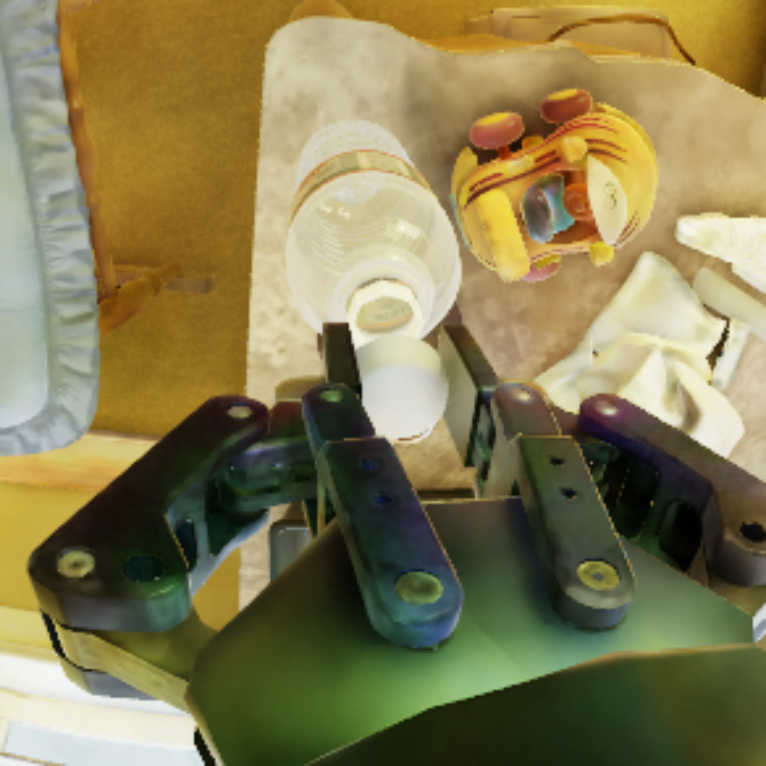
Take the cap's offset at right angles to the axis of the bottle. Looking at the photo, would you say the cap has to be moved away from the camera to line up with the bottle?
No
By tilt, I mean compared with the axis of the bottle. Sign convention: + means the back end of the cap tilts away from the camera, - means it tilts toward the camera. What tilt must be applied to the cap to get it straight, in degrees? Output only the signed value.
-6
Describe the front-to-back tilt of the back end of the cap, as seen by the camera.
Leaning away from the camera
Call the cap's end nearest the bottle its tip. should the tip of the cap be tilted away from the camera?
yes
